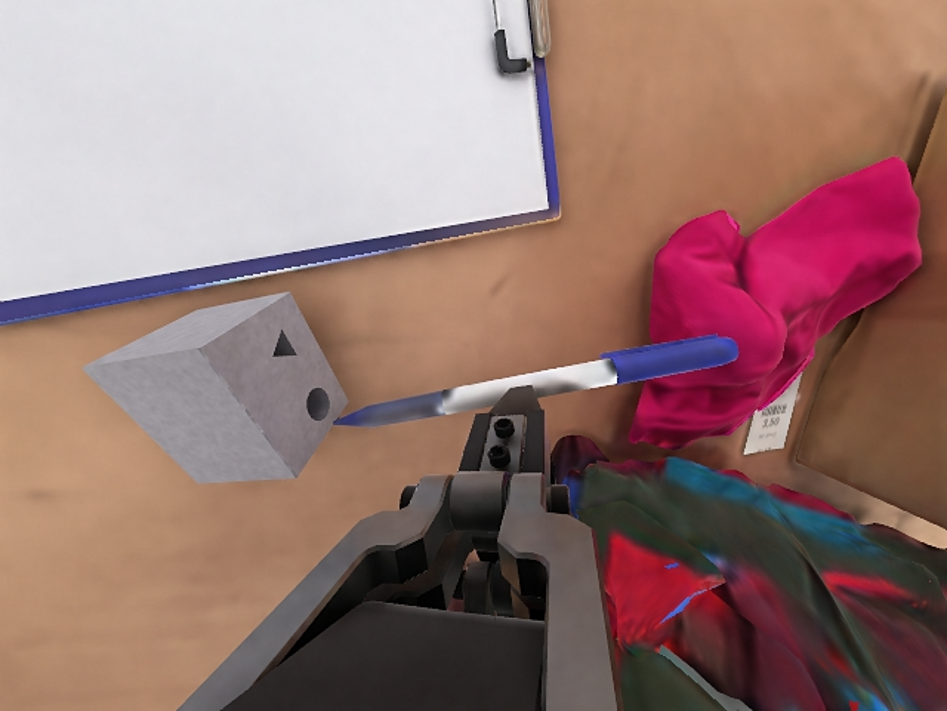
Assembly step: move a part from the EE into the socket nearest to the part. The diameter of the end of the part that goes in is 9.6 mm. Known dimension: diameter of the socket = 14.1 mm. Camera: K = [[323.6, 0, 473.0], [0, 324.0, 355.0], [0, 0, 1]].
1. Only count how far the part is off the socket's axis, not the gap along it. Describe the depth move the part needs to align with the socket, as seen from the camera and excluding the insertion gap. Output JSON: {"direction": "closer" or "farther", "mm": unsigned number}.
{"direction": "farther", "mm": 1.9}
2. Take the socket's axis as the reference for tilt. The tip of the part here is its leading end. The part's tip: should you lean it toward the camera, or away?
away
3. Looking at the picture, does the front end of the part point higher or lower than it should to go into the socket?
lower
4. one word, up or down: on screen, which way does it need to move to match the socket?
up
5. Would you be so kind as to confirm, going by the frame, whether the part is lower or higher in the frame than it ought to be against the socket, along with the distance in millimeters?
Lower, 8.6 mm
